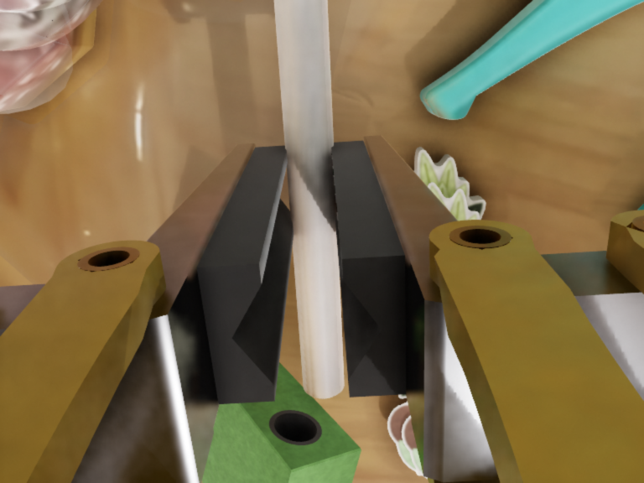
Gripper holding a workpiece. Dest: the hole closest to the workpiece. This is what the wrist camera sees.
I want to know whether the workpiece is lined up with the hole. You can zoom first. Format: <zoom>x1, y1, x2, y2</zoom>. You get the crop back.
<zoom>200, 223, 460, 483</zoom>
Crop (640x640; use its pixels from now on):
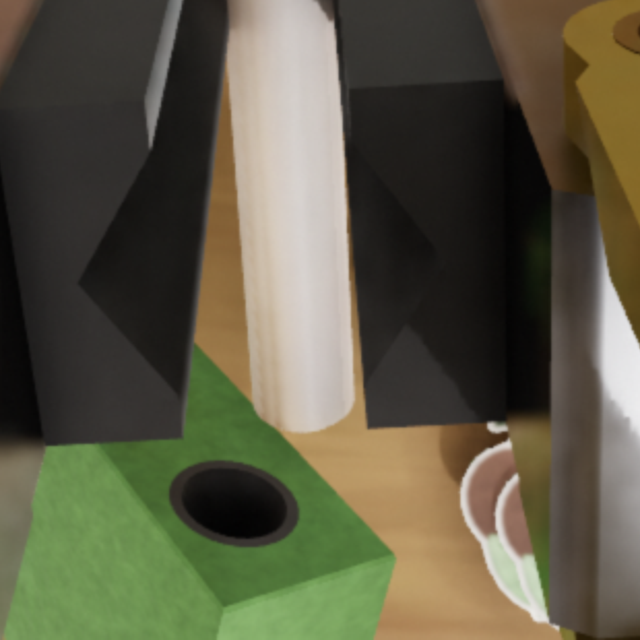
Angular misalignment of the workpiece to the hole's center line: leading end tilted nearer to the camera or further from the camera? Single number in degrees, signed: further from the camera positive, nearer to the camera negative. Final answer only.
4.7
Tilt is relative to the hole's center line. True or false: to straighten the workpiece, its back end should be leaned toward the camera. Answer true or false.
false
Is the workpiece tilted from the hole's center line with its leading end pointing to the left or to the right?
Right
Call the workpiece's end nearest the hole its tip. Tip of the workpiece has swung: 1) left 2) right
2
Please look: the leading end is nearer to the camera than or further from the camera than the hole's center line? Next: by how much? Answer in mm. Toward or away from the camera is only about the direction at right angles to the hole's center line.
3.8 mm further
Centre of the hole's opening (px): (234, 501)
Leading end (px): (304, 404)
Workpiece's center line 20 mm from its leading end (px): (294, 243)
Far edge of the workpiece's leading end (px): (309, 374)
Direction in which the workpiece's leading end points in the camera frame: [0.05, 0.93, 0.36]
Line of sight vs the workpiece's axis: 54.1°
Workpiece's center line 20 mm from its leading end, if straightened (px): (344, 242)
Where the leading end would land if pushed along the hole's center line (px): (282, 492)
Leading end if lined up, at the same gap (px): (255, 412)
